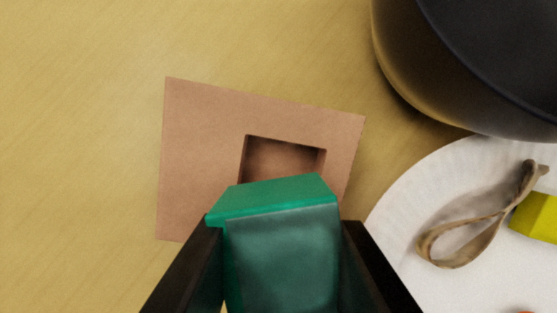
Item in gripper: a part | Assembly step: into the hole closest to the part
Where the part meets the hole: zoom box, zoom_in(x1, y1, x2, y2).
zoom_in(180, 80, 410, 310)
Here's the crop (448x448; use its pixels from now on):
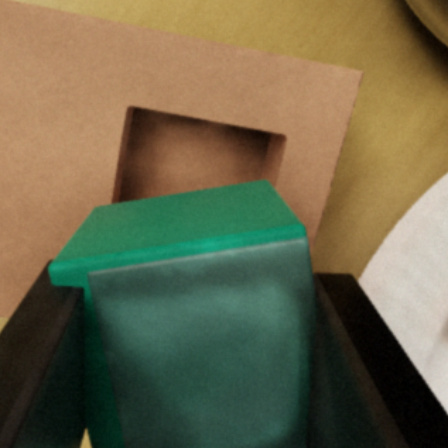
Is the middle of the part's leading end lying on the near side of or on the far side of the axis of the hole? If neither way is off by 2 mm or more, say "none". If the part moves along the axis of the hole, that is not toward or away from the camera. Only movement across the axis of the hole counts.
Far side
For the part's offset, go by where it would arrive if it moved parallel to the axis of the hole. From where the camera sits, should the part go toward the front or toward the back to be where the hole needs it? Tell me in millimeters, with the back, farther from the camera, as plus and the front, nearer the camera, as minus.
-9.3 mm
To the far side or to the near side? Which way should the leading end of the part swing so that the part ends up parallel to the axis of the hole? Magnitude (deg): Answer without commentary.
4° to the near side
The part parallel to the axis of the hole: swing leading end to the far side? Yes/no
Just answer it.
No
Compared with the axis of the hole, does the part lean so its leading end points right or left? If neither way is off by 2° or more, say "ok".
ok
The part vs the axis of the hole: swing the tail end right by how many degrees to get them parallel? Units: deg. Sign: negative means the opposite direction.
1
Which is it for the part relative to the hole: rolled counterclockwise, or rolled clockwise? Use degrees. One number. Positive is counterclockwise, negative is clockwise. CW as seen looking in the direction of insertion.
20
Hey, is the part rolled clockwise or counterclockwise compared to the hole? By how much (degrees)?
20° counterclockwise
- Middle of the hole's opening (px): (192, 199)
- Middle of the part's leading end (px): (195, 277)
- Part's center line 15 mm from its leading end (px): (196, 323)
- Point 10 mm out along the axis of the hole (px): (193, 216)
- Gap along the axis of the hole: 18.2 mm
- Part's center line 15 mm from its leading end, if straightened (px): (198, 329)
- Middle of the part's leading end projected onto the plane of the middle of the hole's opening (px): (193, 236)
